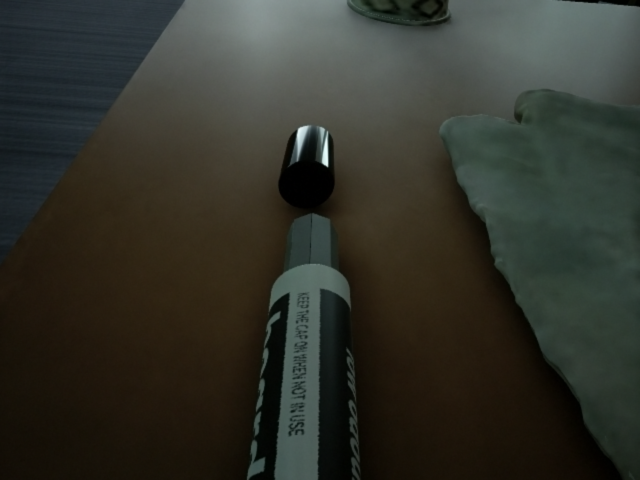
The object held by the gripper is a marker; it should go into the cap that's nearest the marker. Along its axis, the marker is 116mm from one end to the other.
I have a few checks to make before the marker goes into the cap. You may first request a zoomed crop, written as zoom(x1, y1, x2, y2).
zoom(170, 70, 420, 320)
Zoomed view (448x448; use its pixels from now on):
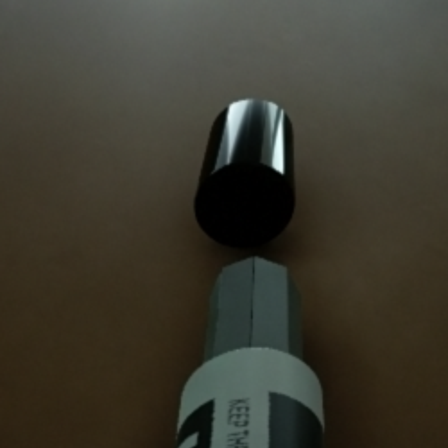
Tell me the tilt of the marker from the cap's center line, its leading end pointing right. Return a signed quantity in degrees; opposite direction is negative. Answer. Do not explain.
-1
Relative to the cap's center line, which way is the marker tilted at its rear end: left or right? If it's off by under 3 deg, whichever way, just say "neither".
neither
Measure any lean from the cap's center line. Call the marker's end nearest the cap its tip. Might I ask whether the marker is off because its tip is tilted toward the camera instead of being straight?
No
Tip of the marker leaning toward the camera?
No
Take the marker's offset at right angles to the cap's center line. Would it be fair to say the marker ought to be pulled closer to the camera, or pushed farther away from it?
pulled
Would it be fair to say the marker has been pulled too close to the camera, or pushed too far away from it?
pushed
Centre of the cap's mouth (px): x=244, y=207
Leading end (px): x=255, y=294
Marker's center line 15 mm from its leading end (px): x=253, y=354
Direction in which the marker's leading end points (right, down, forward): [0.01, -0.57, 0.82]
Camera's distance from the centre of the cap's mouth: 15.0 cm
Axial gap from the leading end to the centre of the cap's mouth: 2.10 cm
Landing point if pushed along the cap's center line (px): x=261, y=217
